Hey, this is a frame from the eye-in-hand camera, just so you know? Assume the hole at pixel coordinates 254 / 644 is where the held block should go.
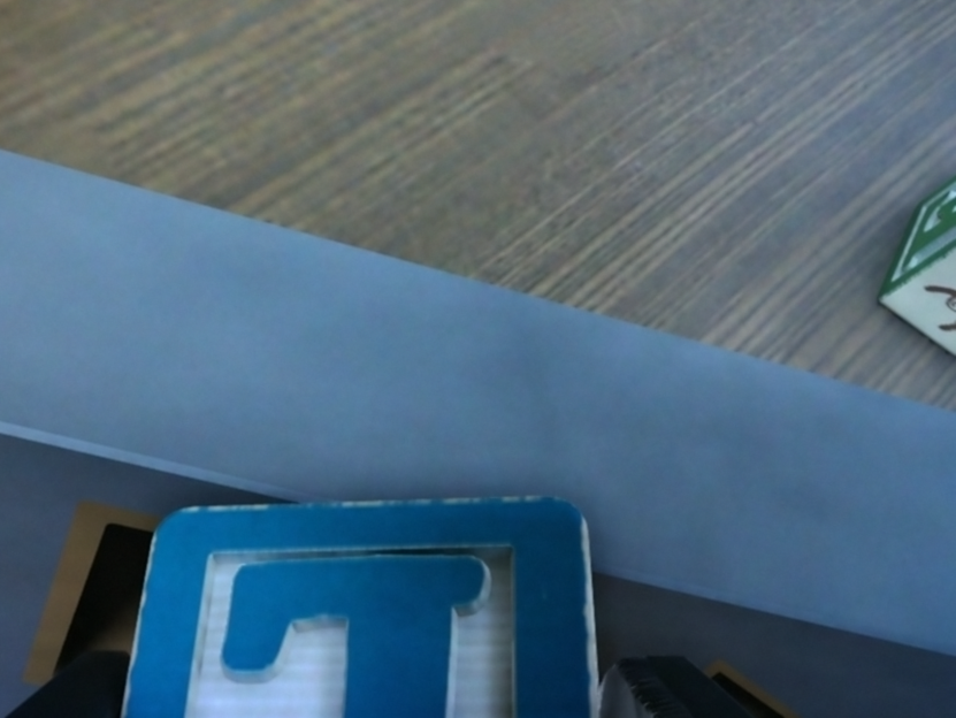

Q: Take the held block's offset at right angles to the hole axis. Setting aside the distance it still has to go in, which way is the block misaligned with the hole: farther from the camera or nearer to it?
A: Nearer

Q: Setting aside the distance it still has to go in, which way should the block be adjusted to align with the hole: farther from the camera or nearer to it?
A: Farther

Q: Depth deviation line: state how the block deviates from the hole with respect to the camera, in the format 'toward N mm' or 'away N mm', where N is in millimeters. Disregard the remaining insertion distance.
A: toward 16.2 mm

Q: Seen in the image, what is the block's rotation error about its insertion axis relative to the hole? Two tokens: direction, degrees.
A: anticlockwise 27

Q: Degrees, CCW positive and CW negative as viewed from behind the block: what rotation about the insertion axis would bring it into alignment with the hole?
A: -27°

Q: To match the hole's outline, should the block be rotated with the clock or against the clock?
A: with

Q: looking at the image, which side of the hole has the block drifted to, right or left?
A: right

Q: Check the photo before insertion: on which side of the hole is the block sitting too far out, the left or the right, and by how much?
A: The right, 11.3 mm

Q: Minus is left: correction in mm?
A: -11.3 mm

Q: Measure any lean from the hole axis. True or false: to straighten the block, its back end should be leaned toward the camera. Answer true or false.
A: true
